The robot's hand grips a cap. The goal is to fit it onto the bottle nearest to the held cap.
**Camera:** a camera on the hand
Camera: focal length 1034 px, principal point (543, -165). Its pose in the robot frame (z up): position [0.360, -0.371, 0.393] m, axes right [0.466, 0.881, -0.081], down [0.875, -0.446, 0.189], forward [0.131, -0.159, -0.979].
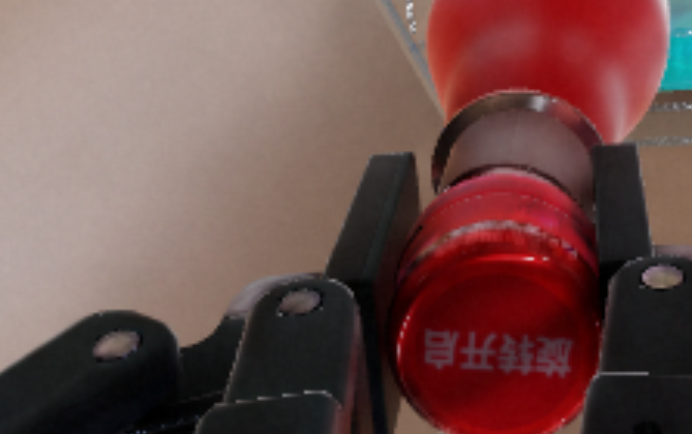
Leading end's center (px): (503, 268)
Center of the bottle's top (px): (508, 239)
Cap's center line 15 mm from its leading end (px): (499, 331)
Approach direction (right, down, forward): [0.08, -0.19, 0.98]
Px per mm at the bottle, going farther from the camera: 6.3
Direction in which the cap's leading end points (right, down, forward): [0.00, -0.11, 0.99]
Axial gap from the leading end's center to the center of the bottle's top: 4.4 mm
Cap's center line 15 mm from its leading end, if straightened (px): (489, 340)
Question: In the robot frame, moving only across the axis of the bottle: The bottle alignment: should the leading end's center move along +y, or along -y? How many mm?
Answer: +y, 0.9 mm
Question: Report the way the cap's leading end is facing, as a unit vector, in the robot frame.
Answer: [0.03, -0.11, -0.99]
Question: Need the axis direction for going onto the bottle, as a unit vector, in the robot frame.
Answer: [0.00, 0.00, -1.00]
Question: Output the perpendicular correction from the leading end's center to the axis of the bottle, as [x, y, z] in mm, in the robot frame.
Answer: [-1.5, 0.9, 0.0]
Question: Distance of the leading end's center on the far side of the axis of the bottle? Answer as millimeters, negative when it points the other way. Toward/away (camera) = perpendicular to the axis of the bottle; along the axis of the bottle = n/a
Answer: 1.7
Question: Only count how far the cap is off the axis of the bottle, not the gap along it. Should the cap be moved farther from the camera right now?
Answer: No
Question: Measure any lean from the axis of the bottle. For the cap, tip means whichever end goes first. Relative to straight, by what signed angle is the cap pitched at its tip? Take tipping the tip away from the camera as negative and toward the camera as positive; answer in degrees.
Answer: -5.3°
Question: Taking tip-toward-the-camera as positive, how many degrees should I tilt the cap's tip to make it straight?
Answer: 5.3 degrees
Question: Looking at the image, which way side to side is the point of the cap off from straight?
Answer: Left
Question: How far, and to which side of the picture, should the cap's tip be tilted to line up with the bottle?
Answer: 3.9° to the right
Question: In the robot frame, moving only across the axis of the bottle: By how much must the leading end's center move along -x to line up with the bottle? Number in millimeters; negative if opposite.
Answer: 1.5
